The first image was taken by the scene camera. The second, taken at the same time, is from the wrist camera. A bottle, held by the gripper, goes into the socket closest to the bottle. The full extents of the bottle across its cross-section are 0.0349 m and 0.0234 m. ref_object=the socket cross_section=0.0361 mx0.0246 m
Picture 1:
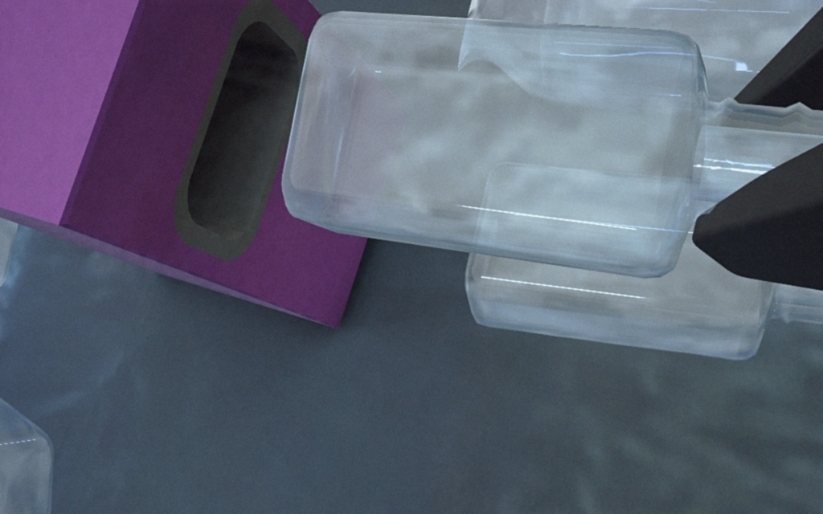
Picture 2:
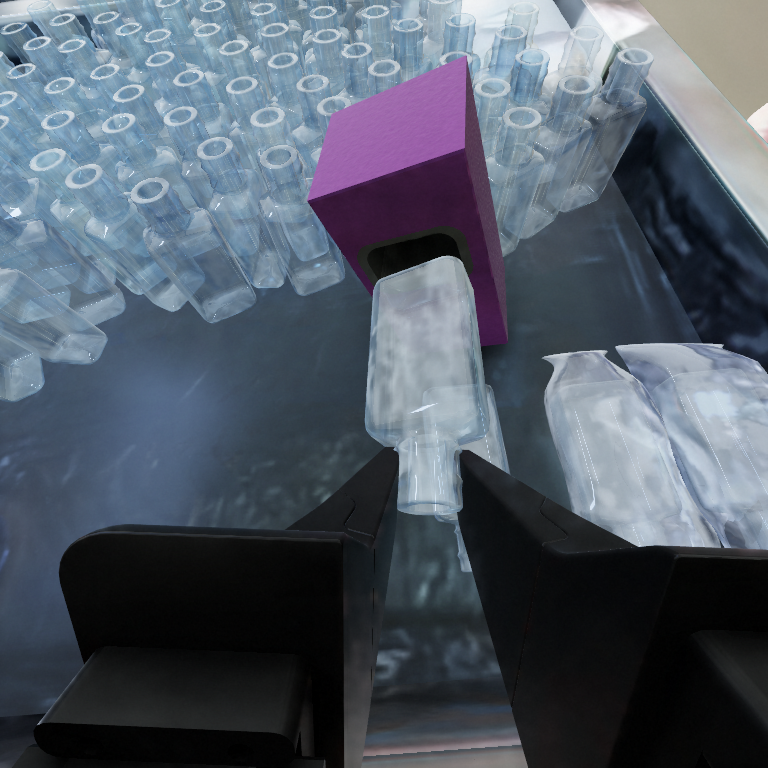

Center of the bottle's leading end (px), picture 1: (320, 122)
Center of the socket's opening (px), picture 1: (247, 133)
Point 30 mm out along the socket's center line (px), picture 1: (404, 172)
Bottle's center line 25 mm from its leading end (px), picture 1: (459, 137)
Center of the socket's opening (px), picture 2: (414, 264)
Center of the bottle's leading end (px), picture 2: (422, 286)
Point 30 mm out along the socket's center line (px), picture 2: (409, 326)
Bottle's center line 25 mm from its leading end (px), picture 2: (424, 339)
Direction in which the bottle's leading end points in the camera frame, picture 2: [0.03, -0.86, 0.51]
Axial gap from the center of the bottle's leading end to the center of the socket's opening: 13.5 mm
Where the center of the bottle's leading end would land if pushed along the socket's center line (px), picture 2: (424, 259)
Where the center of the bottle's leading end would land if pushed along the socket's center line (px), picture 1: (251, 106)

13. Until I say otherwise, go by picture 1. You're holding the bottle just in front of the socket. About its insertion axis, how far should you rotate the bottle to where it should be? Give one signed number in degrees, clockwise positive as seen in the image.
+4°

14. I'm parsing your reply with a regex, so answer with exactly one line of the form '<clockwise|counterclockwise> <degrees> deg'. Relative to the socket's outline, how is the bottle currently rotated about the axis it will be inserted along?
counterclockwise 4 deg

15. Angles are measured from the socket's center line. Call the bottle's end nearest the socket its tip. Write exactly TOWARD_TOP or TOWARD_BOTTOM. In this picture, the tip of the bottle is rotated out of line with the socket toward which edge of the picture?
TOWARD_BOTTOM

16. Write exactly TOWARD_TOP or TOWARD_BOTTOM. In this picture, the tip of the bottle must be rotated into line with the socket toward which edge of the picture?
TOWARD_TOP

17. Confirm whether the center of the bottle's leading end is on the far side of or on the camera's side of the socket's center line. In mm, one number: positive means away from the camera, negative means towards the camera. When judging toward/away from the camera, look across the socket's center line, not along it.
-0.5

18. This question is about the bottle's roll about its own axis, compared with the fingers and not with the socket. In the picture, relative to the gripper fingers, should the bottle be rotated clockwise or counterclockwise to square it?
It should be rotated clockwise.

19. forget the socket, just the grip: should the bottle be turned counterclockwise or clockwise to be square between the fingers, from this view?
clockwise

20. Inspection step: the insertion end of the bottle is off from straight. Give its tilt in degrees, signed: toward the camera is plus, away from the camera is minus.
-2°

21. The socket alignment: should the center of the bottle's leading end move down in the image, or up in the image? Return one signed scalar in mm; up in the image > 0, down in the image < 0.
-4.7

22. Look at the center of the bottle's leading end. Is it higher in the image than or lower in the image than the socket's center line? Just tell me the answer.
Higher

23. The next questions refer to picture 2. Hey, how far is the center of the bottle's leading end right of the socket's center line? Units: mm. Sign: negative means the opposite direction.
3.7

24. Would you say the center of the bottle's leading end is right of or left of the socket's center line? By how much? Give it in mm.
3.7 mm right

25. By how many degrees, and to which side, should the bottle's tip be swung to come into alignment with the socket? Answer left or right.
4 degrees, right

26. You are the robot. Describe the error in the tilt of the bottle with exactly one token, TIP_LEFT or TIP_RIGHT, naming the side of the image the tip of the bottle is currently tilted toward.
TIP_LEFT
